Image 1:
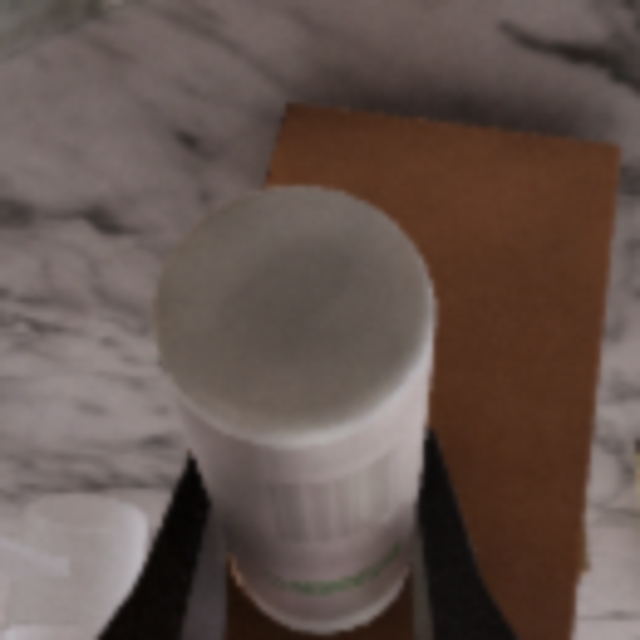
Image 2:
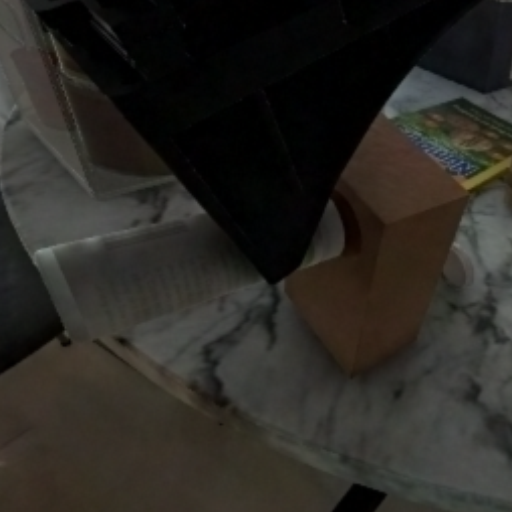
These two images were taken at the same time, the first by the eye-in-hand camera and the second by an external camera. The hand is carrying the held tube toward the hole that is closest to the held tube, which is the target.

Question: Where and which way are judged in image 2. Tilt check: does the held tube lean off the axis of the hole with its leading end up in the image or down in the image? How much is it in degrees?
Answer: Down, 2 degrees
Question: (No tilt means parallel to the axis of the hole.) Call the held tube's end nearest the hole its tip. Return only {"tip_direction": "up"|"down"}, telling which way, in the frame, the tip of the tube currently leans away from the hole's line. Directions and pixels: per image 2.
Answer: {"tip_direction": "down"}
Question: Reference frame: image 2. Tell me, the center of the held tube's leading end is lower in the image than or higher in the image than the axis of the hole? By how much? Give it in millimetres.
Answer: Higher, 2 mm
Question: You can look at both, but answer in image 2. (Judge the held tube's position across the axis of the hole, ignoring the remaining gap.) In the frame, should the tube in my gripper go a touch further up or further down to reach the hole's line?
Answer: down
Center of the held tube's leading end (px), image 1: (323, 543)
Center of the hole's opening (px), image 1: (323, 539)
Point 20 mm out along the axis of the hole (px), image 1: (315, 495)
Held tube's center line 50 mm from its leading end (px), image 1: (308, 420)
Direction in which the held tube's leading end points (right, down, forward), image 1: [0.01, 0.49, 0.87]
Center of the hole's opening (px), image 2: (339, 224)
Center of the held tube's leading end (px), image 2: (325, 222)
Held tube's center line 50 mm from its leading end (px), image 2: (183, 263)
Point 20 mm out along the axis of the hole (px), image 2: (293, 240)
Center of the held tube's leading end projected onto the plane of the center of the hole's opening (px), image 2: (339, 218)
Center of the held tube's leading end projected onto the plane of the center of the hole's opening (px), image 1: (326, 555)
